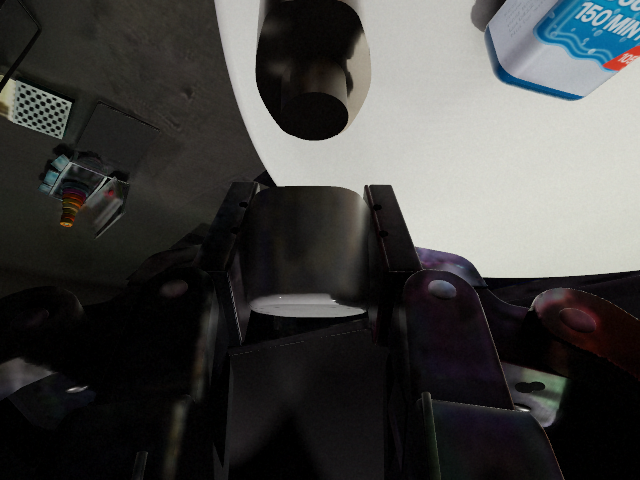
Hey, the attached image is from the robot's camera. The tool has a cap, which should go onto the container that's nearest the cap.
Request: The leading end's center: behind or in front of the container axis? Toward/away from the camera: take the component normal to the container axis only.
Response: behind
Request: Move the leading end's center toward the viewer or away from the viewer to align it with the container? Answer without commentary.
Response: toward
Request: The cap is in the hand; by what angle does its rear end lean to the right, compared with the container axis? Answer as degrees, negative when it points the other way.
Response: -1
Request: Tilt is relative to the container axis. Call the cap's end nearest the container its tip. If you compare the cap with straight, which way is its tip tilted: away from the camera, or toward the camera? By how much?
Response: Toward the camera, 7 degrees
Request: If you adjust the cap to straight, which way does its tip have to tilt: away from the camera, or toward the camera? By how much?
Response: Away from the camera, 7 degrees
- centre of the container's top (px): (315, 118)
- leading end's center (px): (310, 222)
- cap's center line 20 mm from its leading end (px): (310, 298)
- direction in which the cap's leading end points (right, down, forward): [0.00, -0.96, 0.28]
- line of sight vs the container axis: 48 deg
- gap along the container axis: 25.7 mm
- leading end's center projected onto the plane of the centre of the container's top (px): (309, 143)
